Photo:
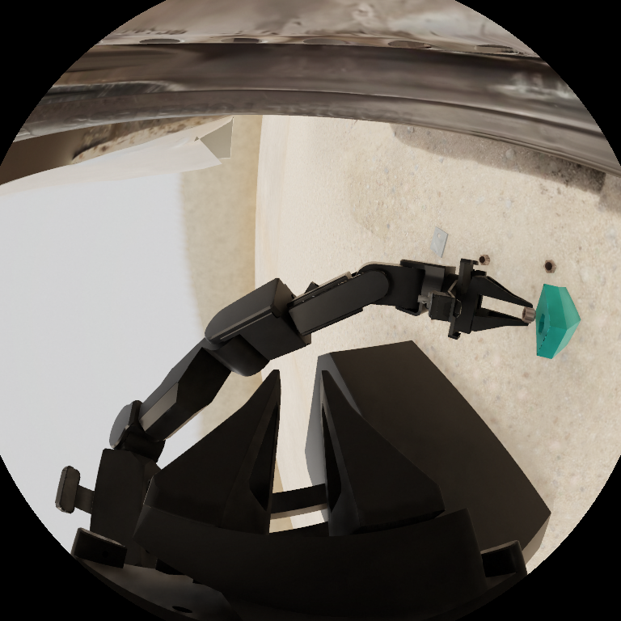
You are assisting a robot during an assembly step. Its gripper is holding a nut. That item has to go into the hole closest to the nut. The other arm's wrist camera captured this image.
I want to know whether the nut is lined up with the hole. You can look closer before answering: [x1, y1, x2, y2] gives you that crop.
[490, 270, 590, 370]
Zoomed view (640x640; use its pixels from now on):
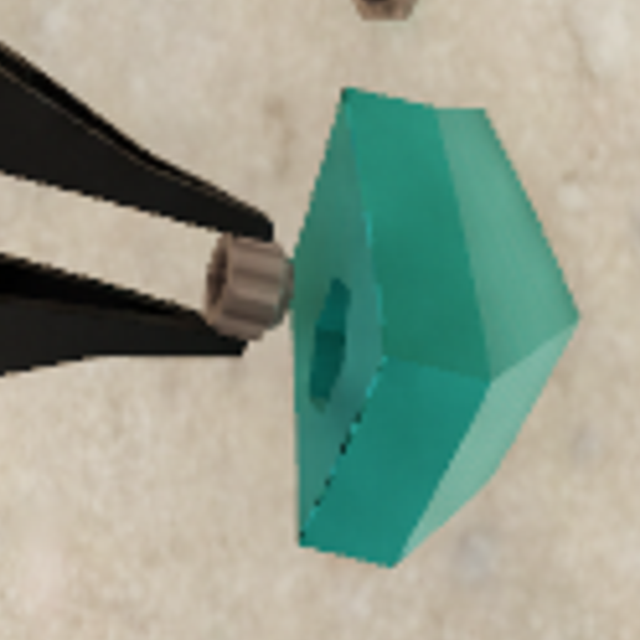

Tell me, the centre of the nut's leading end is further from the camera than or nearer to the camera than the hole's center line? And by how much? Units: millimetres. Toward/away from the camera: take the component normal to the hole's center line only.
Hard to tell from this view: probably between 5 mm nearer and 13 mm further. I'd look again from closer, or from another side.

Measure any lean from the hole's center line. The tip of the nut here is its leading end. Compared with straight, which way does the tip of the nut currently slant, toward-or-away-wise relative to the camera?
Away from the camera

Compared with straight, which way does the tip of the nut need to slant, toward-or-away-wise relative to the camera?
Toward the camera

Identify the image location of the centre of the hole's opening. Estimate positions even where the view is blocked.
[328, 344]

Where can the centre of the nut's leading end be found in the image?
[283, 292]

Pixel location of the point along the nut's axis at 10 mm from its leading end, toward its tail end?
[241, 282]

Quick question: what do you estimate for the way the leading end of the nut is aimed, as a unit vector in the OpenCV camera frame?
[0.80, 0.19, -0.56]

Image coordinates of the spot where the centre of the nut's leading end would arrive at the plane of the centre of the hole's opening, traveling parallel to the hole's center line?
[328, 303]

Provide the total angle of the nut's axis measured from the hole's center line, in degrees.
5 degrees
